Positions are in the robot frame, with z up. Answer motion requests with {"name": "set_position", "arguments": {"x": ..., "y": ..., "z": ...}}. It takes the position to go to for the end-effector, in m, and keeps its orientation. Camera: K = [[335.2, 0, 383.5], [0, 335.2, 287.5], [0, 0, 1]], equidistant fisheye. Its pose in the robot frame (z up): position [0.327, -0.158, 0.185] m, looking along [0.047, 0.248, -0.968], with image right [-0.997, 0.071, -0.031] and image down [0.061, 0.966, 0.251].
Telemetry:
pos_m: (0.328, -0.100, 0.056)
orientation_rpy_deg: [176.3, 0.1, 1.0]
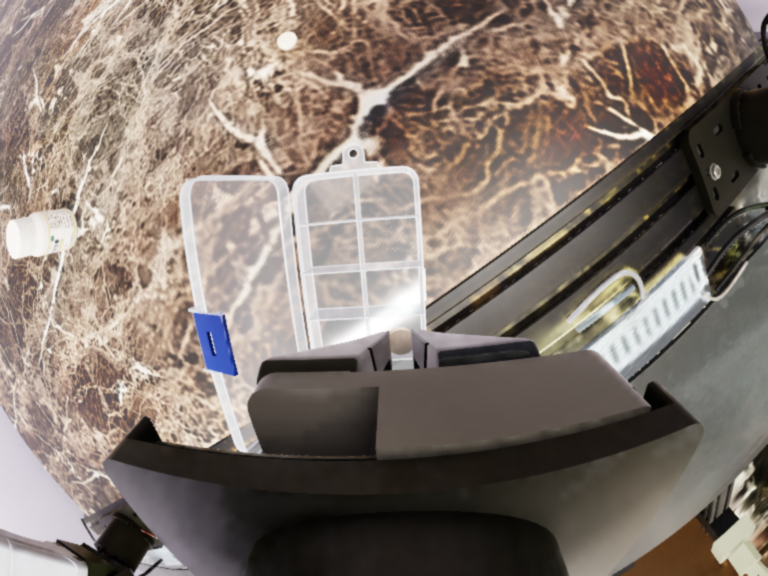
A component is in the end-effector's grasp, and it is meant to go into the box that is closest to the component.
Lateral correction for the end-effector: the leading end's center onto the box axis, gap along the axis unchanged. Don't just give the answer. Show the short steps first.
Now at (0.328, -0.100, 0.056)
Move by (0.003, -0.010, 0.000)
x: 0.328 + 0.003 = 0.331
y: -0.100 - 0.010 = -0.110
z: 0.056 + 0.000 = 0.056
=> {"name": "set_position", "arguments": {"x": 0.331, "y": -0.110, "z": 0.056}}
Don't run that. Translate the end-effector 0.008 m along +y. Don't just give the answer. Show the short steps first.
Now at (0.328, -0.100, 0.056)
Move by (0.000, 0.008, 0.000)
x: 0.328 + 0.000 = 0.328
y: -0.100 + 0.008 = -0.092
z: 0.056 + 0.000 = 0.056
=> {"name": "set_position", "arguments": {"x": 0.328, "y": -0.092, "z": 0.056}}
